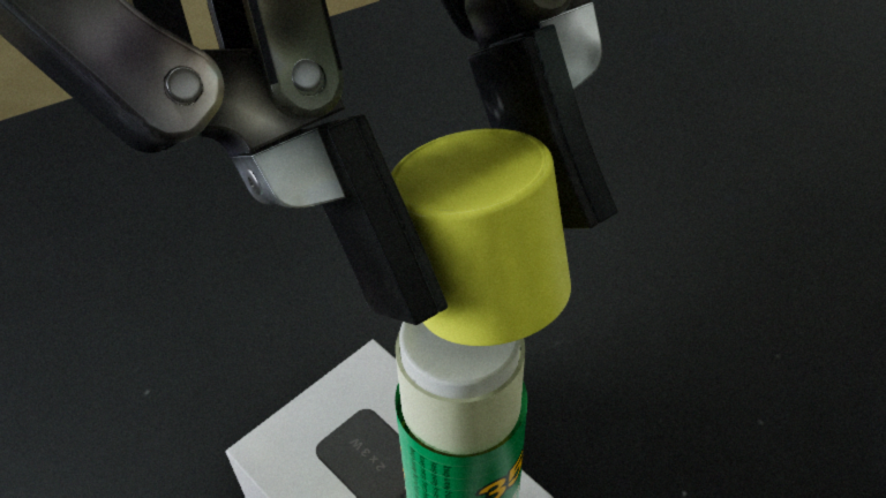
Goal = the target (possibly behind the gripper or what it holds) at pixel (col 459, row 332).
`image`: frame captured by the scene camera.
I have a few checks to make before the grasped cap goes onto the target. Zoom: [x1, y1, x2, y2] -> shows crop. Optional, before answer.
[300, 98, 700, 498]
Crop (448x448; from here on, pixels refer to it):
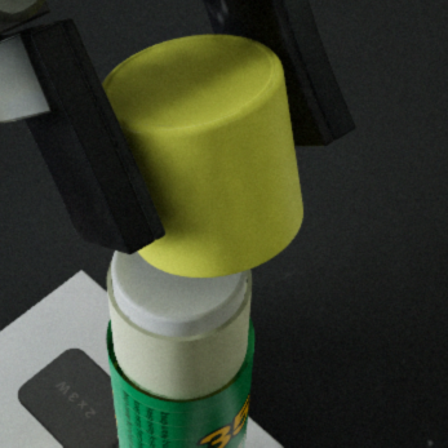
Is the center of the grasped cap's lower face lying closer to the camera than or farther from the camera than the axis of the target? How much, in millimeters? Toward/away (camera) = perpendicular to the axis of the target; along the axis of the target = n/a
2 mm farther
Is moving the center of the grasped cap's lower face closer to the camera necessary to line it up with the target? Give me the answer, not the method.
Yes
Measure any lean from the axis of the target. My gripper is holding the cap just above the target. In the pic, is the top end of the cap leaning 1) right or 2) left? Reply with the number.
2
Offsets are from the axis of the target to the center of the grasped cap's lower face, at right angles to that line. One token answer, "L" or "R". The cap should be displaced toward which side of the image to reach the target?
L
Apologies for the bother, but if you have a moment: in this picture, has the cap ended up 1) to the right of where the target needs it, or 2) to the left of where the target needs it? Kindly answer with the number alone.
1
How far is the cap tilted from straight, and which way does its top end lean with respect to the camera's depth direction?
12.5 degrees, top end away from the camera
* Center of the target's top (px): (179, 262)
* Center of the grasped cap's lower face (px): (216, 219)
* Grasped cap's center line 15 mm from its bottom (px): (202, 149)
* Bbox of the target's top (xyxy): [110, 209, 247, 321]
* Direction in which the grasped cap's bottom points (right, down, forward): [0.19, 0.80, 0.57]
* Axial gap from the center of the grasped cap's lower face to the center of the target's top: 10 mm
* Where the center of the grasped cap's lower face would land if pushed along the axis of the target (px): (215, 254)
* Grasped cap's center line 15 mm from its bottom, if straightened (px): (218, 161)
